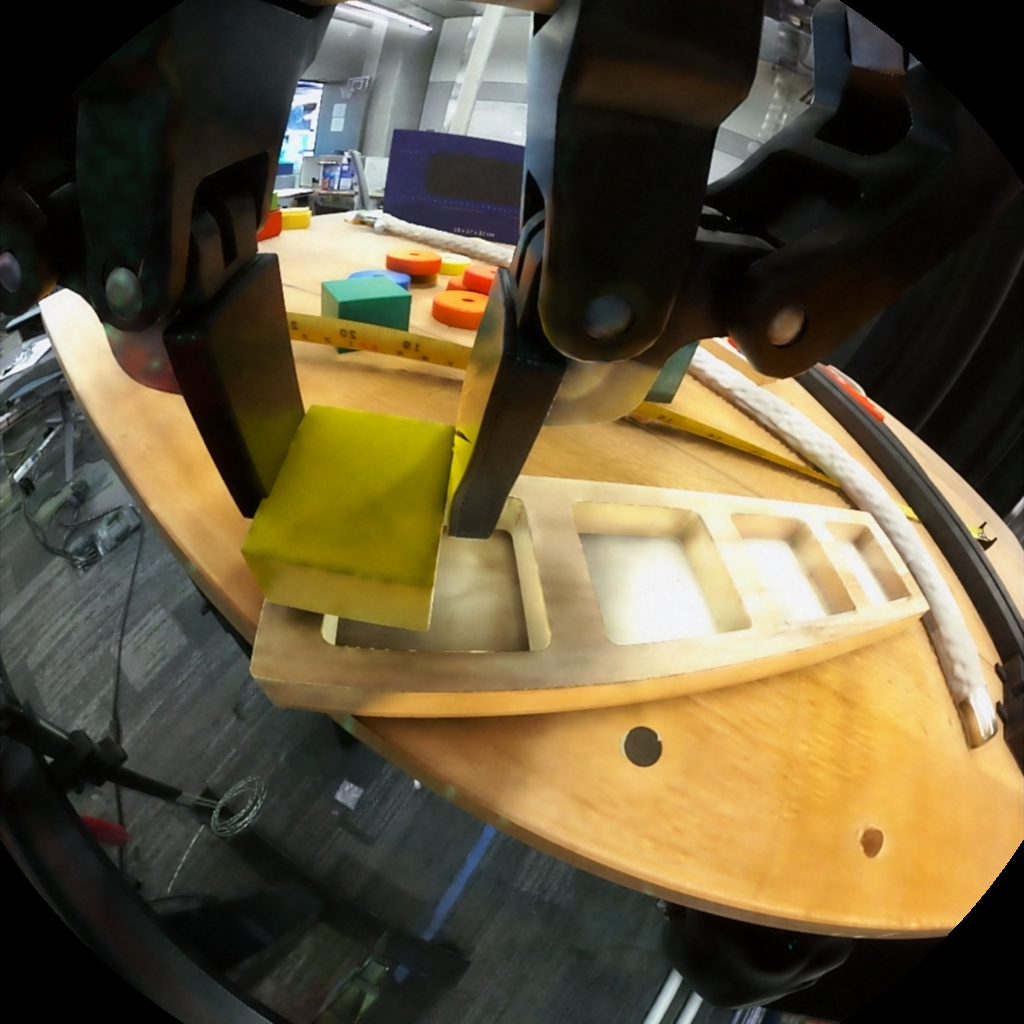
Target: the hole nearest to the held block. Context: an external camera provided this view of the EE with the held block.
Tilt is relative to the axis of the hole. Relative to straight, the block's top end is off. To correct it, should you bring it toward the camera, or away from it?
away

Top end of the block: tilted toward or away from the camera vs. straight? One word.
toward

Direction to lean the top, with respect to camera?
Away from the camera.

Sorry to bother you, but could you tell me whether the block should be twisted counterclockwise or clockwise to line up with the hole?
Counterclockwise

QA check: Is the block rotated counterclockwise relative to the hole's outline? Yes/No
No

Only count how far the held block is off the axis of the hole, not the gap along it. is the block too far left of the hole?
yes

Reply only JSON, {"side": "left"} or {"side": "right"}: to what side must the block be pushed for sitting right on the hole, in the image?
{"side": "right"}

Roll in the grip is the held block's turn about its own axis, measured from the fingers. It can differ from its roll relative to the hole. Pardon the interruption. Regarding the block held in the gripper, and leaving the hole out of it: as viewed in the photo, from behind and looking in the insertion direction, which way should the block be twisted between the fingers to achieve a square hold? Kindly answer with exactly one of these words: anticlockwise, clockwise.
anticlockwise

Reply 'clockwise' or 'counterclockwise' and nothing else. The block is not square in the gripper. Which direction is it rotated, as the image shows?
clockwise

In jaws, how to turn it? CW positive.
-6°
